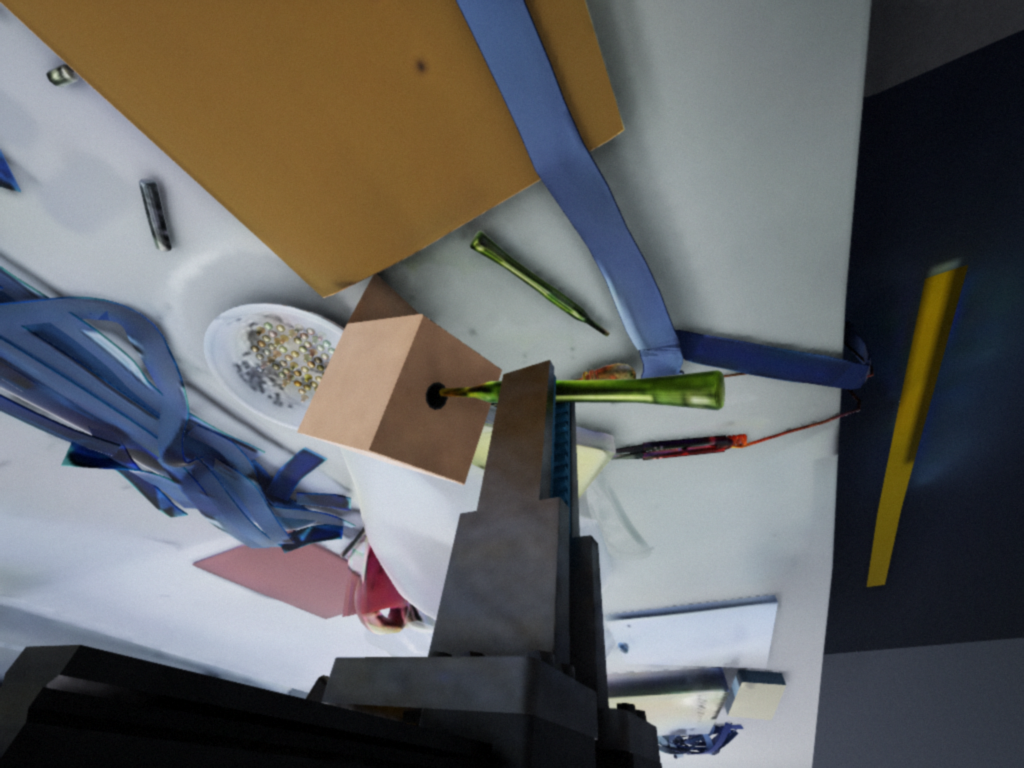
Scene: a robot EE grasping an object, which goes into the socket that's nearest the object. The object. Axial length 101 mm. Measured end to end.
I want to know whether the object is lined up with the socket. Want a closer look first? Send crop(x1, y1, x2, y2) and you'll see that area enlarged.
crop(410, 330, 510, 430)
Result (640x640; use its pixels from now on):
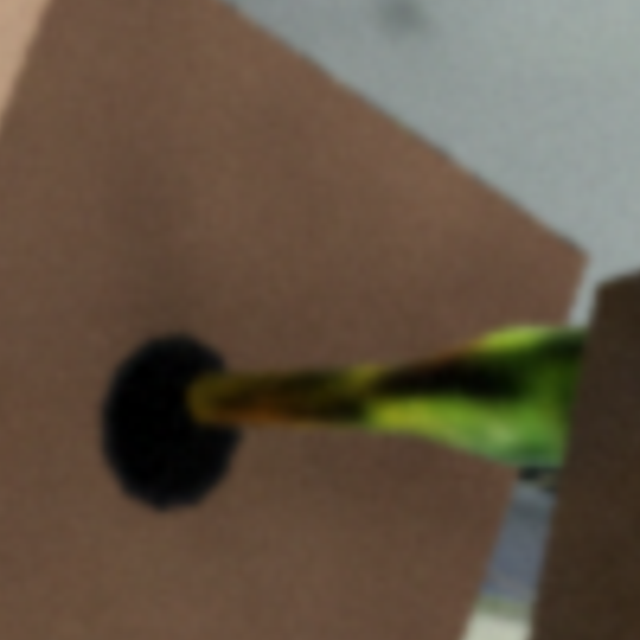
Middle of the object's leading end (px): (206, 398)
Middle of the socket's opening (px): (172, 422)
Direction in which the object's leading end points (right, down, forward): [-0.81, 0.02, 0.58]
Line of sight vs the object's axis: 44.9°
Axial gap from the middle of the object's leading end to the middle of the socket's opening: 2.7 mm
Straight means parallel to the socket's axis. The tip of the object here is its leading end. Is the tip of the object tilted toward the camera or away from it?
toward
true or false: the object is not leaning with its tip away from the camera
true
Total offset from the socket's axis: 1.7 mm
